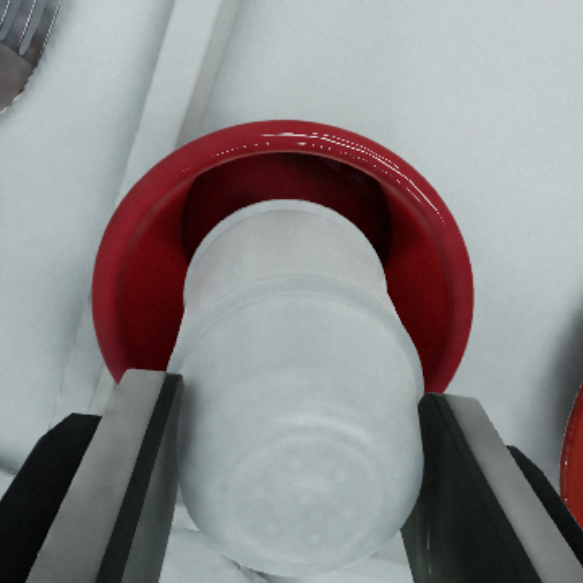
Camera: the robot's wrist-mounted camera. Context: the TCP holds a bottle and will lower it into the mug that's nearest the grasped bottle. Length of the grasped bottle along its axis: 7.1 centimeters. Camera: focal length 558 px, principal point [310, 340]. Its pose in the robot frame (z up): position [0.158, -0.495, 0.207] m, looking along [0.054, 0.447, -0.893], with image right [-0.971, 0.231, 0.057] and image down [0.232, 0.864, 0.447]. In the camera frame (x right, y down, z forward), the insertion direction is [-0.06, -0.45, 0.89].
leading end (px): [286, 300]
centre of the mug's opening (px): [284, 324]
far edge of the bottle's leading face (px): [289, 388]
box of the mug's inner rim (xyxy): [109, 149, 452, 459]
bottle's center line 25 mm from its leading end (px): [290, 343]
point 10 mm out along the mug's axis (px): [284, 343]
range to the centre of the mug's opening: 13.4 cm
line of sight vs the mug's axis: 25 degrees
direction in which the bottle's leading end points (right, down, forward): [-0.07, -0.39, 0.92]
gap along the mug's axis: 3 mm
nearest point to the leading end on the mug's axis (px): [284, 329]
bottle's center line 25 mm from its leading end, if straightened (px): [288, 351]
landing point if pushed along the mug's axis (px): [286, 295]
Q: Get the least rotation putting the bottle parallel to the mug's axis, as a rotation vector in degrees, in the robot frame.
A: [-4, 2, 0]
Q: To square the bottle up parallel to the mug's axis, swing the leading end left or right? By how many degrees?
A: 1 degree right
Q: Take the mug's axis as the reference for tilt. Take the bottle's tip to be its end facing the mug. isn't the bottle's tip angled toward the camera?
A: no
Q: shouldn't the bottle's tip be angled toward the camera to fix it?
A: yes
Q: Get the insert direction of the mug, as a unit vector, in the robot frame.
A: [0.00, 0.00, -1.00]
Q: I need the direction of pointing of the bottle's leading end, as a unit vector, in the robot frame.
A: [0.03, 0.06, -1.00]
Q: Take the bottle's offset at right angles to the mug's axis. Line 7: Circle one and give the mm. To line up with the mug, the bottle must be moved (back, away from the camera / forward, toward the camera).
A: Back, away from the camera, 7 mm
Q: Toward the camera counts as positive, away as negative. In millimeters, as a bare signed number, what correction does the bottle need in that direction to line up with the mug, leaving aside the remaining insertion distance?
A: -7
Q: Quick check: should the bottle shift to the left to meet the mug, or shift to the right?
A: It should shift to the left.
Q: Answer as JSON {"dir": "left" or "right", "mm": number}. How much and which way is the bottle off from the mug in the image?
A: {"dir": "right", "mm": 1}
